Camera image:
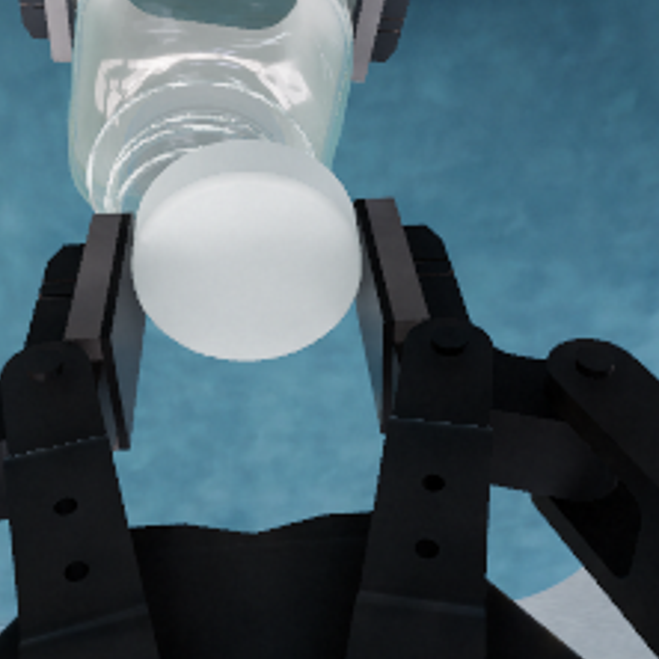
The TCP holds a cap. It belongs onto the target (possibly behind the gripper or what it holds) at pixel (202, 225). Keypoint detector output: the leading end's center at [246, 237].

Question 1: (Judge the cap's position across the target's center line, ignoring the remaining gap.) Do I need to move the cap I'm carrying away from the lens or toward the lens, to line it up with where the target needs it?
I need to move it away from the lens.

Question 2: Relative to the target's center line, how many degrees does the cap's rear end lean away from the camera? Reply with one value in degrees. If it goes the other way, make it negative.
-1

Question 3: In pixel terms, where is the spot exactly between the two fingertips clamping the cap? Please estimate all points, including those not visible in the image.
[247, 267]

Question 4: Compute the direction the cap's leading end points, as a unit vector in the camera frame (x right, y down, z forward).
[-0.05, -0.57, 0.82]

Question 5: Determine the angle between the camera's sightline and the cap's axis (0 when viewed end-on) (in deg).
34

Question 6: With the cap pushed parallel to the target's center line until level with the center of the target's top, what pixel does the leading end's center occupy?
[246, 221]

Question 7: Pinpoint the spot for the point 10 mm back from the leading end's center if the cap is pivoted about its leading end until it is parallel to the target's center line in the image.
[247, 270]
